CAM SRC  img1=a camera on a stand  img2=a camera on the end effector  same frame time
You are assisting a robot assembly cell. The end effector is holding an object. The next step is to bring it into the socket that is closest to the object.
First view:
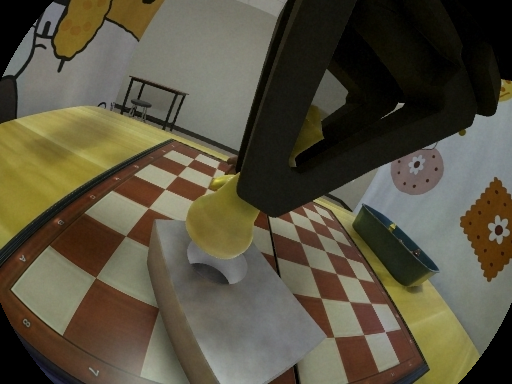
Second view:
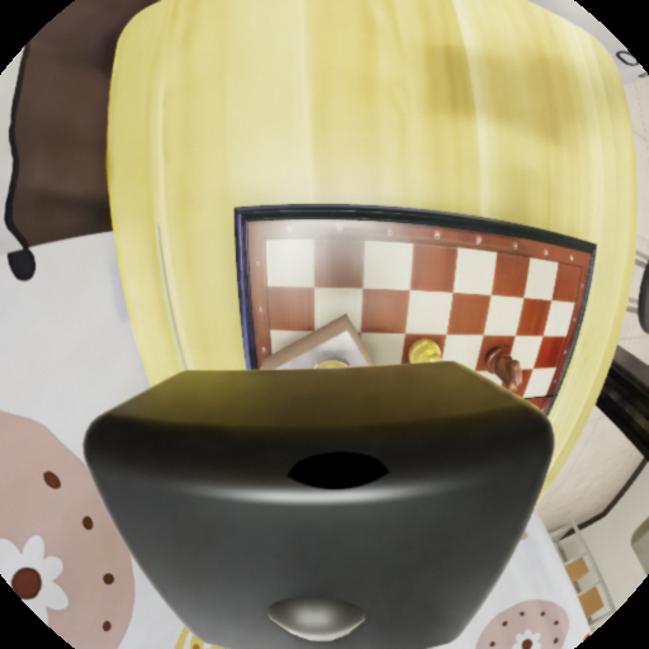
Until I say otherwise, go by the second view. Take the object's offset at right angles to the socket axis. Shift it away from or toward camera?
Away
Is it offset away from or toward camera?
Toward
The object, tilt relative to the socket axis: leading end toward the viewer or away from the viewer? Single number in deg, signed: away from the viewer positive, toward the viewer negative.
-12
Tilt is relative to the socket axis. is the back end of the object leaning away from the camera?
yes
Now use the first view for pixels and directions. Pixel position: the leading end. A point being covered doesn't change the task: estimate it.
(213, 233)
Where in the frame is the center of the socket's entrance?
(218, 257)
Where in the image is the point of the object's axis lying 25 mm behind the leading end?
(253, 183)
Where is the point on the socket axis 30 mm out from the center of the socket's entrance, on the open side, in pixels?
(248, 199)
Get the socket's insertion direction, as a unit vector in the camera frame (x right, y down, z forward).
[-0.44, 0.83, 0.35]
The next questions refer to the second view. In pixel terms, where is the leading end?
(332, 374)
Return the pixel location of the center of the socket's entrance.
(333, 373)
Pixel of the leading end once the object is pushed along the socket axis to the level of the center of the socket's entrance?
(333, 365)
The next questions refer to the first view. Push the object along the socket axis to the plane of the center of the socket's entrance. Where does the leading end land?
(204, 253)
